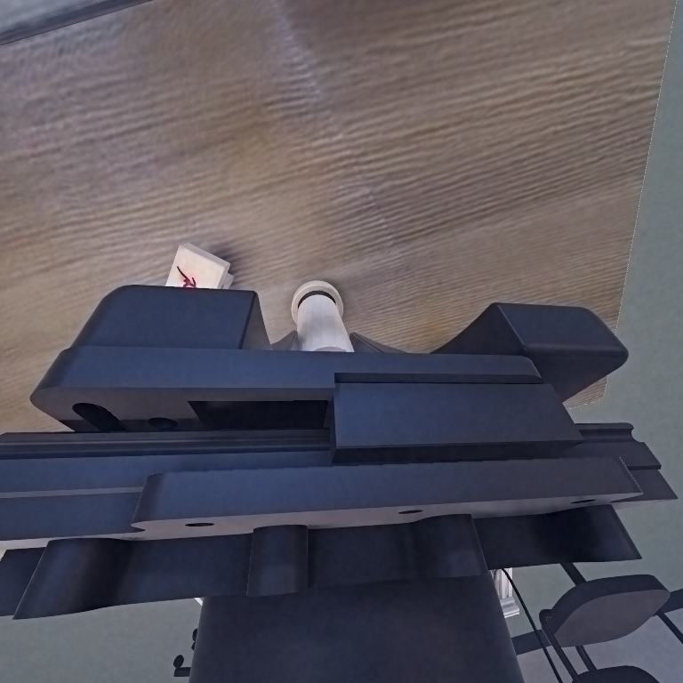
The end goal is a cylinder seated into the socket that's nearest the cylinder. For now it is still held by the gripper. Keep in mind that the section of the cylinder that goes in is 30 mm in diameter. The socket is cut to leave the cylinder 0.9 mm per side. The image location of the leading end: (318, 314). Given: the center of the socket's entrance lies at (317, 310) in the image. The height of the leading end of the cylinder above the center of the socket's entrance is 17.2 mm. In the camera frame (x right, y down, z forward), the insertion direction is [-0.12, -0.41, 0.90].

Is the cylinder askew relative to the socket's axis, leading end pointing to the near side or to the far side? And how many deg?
Far side, 1°

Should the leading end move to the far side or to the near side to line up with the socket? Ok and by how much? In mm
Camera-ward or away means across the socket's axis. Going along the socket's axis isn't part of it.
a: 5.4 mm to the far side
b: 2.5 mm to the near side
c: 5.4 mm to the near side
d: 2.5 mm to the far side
d

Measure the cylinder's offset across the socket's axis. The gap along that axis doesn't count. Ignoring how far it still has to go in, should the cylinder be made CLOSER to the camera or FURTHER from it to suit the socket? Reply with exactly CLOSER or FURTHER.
FURTHER
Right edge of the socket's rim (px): (338, 308)
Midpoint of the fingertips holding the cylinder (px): (322, 337)
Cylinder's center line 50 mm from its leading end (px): (322, 340)
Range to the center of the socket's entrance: 23.0 cm
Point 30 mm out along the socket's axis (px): (319, 323)
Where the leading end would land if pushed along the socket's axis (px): (317, 307)
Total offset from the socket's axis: 2.5 mm
